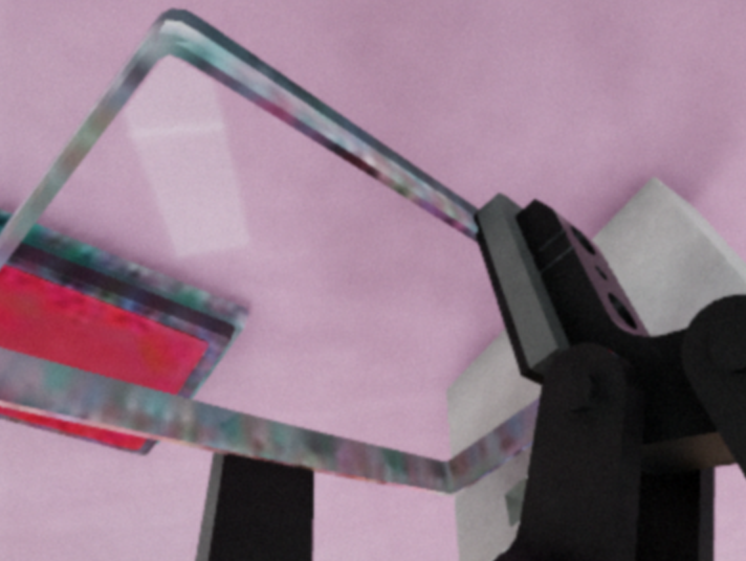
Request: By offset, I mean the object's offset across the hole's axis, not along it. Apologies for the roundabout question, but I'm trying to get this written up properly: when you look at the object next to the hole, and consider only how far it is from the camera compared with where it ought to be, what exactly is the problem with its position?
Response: It's too far from the camera
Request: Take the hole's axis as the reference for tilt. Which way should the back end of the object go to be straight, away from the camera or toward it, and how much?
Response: Away from the camera, 15.0 degrees.
